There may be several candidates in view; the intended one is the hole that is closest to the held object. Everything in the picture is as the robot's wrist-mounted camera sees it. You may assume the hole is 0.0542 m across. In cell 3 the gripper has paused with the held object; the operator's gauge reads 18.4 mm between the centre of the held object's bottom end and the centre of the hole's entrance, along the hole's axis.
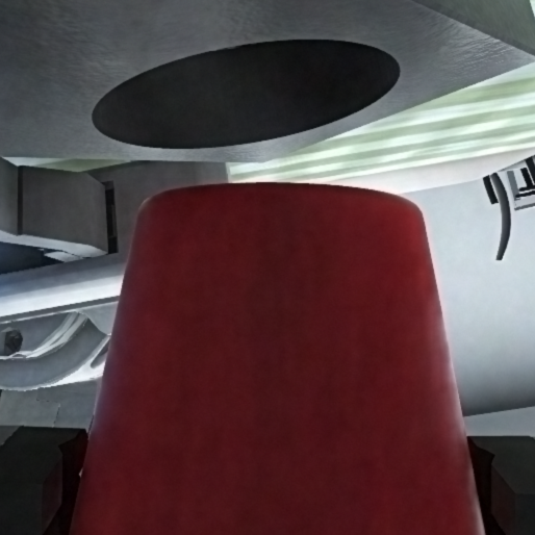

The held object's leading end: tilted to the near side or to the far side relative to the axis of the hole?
Far side

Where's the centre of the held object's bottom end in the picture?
(278, 206)

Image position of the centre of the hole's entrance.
(248, 108)

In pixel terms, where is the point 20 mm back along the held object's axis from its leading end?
(277, 328)

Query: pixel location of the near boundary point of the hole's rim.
(235, 46)

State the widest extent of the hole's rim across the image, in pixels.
312 px

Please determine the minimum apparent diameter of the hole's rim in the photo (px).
98 px

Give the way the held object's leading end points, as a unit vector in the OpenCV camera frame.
[0.02, -0.97, 0.26]

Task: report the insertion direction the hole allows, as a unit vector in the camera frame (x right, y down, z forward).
[-0.16, -0.96, 0.22]

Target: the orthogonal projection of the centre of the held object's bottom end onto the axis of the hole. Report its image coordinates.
(265, 208)

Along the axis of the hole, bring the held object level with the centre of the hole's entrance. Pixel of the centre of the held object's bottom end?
(261, 105)

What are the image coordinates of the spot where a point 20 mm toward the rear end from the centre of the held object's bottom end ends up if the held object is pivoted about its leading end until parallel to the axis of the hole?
(299, 325)
